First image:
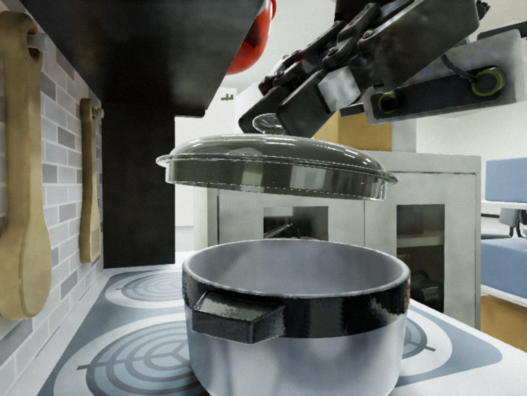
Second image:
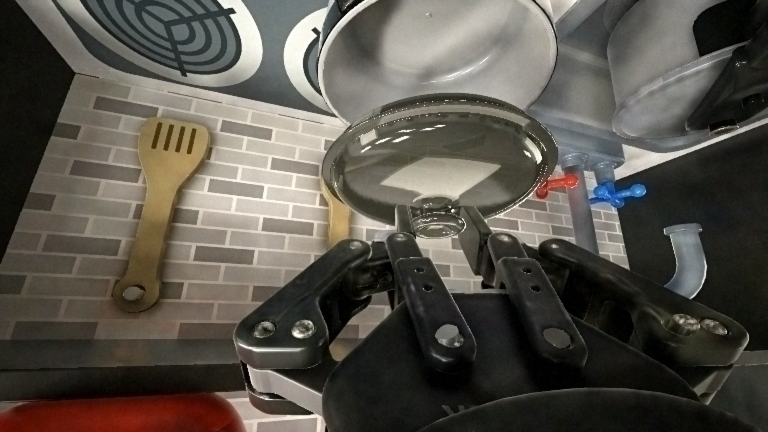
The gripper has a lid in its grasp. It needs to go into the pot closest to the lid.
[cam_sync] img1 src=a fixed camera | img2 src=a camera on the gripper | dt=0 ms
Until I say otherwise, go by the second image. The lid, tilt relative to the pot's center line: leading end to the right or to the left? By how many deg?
Left, 2°
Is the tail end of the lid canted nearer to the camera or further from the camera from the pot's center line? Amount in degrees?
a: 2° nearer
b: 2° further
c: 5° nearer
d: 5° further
c
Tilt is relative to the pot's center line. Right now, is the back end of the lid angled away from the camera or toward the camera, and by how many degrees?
Toward the camera, 5 degrees
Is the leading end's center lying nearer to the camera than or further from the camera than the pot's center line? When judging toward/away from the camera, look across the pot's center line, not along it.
Further
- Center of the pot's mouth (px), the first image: [292, 257]
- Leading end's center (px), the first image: [273, 192]
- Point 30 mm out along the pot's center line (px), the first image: [292, 206]
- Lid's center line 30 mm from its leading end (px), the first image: [278, 137]
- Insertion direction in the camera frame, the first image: [0.00, 1.00, 0.04]
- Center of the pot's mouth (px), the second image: [430, 90]
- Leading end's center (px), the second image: [432, 166]
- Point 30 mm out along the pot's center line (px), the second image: [432, 138]
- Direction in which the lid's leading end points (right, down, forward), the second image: [0.01, -0.92, 0.39]
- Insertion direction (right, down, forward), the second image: [0.02, -0.95, 0.30]
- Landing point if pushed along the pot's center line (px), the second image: [431, 108]
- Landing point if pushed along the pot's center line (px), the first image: [273, 262]
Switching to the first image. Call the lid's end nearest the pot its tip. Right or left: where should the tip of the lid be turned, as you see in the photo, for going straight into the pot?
right
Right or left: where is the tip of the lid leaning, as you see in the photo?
left
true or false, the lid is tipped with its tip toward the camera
true
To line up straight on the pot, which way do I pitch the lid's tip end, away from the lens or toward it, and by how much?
Away from the lens, 3°
